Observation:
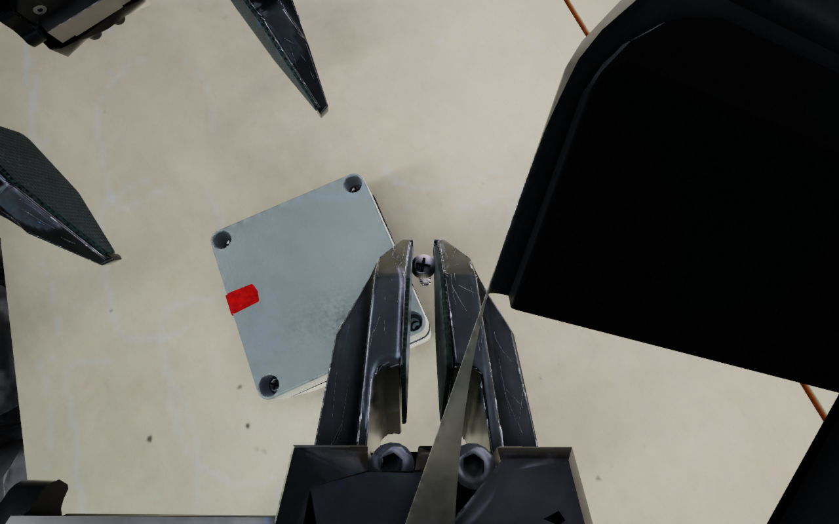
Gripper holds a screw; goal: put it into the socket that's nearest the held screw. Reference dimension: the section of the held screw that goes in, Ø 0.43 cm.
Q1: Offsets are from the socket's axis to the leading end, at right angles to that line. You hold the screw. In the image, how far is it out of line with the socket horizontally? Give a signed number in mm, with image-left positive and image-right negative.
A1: -6.8 mm

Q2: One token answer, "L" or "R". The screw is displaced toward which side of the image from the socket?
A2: R

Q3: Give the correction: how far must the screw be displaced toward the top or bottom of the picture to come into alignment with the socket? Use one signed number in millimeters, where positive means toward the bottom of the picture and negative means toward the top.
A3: +10.7 mm

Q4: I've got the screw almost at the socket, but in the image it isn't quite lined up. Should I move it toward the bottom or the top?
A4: bottom
